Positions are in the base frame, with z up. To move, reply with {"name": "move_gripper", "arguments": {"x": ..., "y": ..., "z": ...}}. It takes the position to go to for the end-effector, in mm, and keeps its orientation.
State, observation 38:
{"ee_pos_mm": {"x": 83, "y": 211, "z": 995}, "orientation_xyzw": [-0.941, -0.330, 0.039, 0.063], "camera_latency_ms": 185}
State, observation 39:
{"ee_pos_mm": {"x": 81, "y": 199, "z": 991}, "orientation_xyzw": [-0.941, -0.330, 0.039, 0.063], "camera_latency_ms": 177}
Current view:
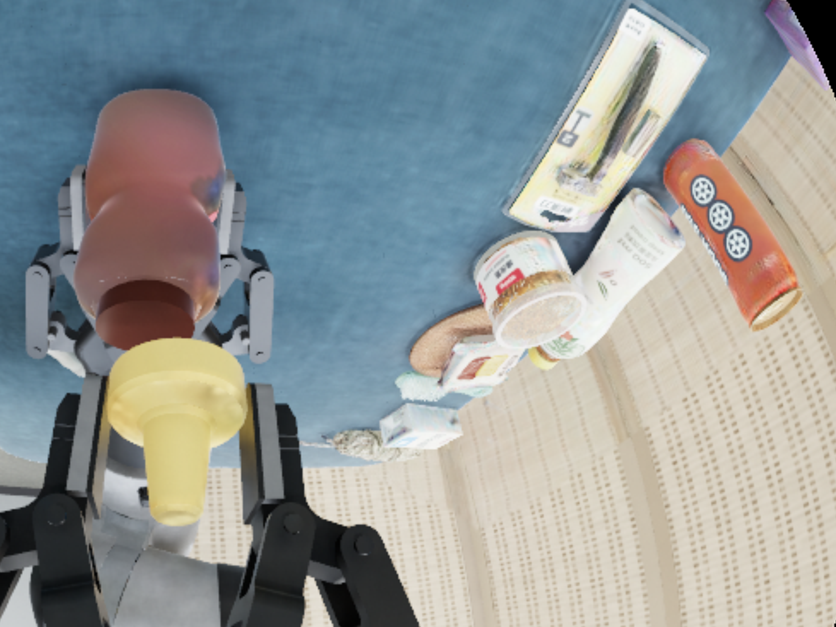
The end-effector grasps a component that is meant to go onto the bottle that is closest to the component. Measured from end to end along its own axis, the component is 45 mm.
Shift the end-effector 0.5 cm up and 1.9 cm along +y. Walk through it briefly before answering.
Now at {"x": 81, "y": 199, "z": 991}
Move by {"x": 0, "y": 19, "z": 5}
x: 81 + 0 = 81
y: 199 + 19 = 218
z: 991 + 5 = 996
Answer: {"name": "move_gripper", "arguments": {"x": 81, "y": 218, "z": 996}}
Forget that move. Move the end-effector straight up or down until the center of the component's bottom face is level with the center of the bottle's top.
{"name": "move_gripper", "arguments": {"x": 81, "y": 199, "z": 962}}
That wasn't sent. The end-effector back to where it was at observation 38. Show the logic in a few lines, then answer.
Now at {"x": 81, "y": 199, "z": 991}
Move by {"x": 2, "y": 12, "z": 4}
x: 81 + 2 = 83
y: 199 + 12 = 211
z: 991 + 4 = 995
Answer: {"name": "move_gripper", "arguments": {"x": 83, "y": 211, "z": 995}}
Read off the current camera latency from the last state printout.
177 ms
